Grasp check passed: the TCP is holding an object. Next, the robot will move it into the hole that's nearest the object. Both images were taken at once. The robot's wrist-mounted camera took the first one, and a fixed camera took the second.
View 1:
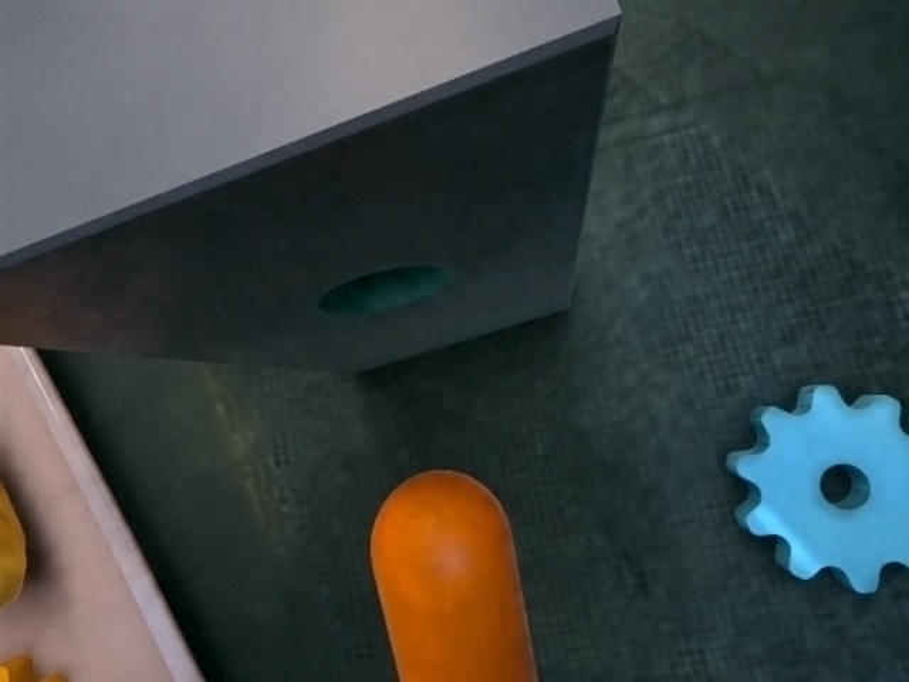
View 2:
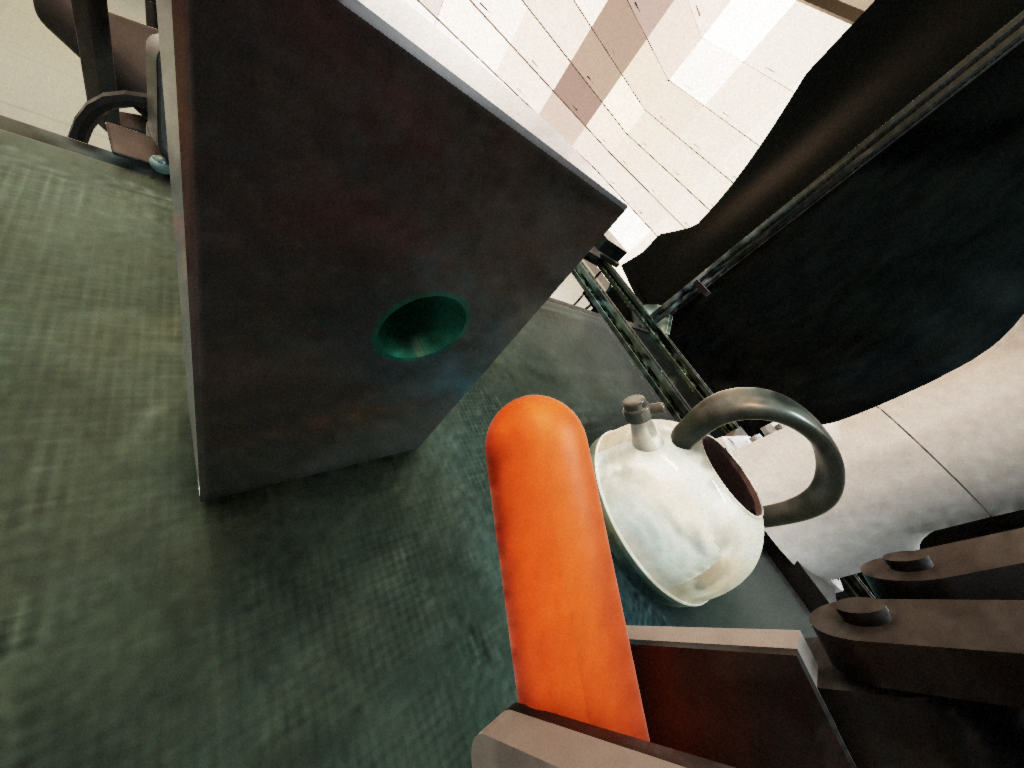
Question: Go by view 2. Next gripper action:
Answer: Tilt the object's back end 19° to the right and 7° nearer to the camera, pivoting on its leading end. Shift the object 13 mm to the left and 8 mm further from the camera. Then guide it straight in.
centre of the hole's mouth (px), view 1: [383, 291]
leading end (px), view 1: [428, 477]
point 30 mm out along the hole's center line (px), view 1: [430, 468]
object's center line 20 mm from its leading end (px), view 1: [455, 610]
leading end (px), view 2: [527, 395]
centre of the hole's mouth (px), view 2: [424, 330]
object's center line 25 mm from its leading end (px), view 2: [550, 533]
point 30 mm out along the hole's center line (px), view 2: [475, 436]
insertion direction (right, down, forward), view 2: [-0.46, -0.82, 0.35]
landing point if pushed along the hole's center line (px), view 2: [464, 286]
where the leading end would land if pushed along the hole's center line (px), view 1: [371, 263]
